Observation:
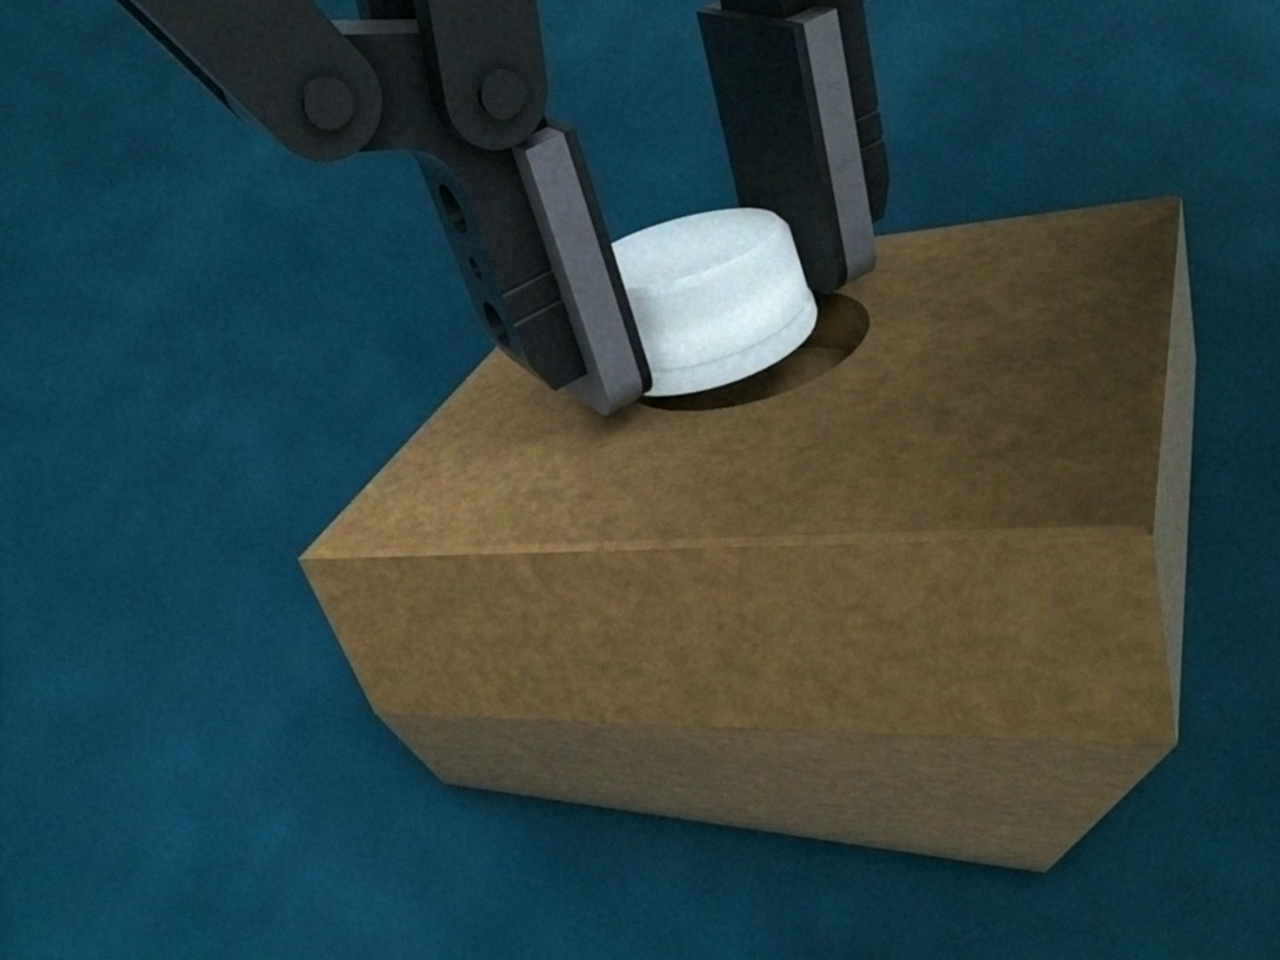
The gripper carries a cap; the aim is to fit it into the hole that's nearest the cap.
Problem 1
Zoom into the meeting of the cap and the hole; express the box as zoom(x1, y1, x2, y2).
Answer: zoom(460, 60, 1030, 630)
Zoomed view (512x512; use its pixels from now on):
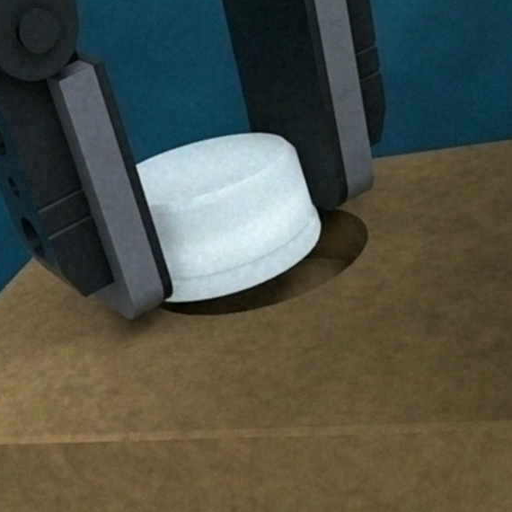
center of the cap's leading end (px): (225, 255)

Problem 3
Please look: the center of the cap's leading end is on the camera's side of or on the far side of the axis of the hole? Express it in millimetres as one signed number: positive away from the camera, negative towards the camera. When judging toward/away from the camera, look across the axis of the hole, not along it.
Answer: 0

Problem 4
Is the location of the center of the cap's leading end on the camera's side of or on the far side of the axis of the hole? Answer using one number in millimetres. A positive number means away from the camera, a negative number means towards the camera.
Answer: 0
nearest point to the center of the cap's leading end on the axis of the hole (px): (252, 248)
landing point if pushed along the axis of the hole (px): (227, 264)
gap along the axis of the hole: 2 mm

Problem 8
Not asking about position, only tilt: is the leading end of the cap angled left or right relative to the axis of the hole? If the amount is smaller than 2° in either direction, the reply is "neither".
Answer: neither

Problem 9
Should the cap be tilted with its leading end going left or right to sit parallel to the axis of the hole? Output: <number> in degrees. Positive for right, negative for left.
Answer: -1
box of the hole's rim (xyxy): [146, 206, 368, 315]
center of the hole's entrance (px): (254, 257)
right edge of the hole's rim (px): (366, 225)
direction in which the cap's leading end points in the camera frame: [0.30, 0.83, 0.47]
